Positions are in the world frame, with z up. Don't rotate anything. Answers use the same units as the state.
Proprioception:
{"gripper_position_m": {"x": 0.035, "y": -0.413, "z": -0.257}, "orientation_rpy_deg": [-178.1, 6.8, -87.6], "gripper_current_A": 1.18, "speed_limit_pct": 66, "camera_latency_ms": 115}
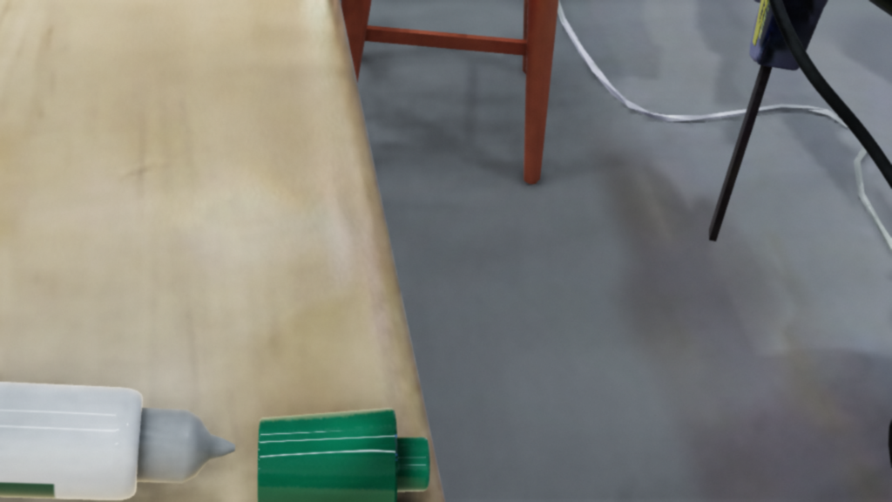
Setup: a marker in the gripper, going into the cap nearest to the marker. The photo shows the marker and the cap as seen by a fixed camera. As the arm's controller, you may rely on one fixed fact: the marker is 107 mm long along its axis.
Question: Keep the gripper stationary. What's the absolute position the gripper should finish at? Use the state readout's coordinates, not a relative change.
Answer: {"x": 0.035, "y": -0.413, "z": -0.257}
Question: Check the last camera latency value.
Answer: 115 ms
